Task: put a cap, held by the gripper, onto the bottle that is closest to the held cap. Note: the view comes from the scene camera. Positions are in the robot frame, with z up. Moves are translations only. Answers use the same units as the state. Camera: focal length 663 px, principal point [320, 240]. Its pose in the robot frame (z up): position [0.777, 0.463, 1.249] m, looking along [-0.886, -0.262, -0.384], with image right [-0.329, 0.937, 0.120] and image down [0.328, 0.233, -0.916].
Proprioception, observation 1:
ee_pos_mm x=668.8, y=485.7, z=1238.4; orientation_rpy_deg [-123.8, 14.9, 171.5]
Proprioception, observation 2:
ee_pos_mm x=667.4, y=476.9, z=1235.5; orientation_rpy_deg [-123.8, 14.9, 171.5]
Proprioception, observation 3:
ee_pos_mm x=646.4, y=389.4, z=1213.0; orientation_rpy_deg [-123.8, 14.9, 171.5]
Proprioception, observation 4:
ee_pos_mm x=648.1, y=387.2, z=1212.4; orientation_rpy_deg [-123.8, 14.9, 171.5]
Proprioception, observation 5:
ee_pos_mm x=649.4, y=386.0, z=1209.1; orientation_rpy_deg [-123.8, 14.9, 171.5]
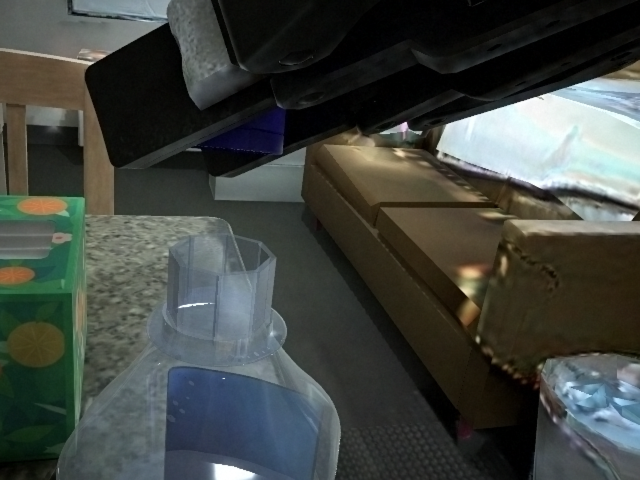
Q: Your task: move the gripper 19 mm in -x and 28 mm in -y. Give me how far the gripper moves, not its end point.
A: x=-19.0, y=-28.0, z=0.0
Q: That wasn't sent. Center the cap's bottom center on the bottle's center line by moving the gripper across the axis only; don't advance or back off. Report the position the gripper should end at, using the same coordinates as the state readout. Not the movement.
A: x=651.4, y=390.8, z=1209.1
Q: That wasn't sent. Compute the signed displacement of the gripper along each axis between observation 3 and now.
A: x=3.0, y=-3.4, z=-3.9
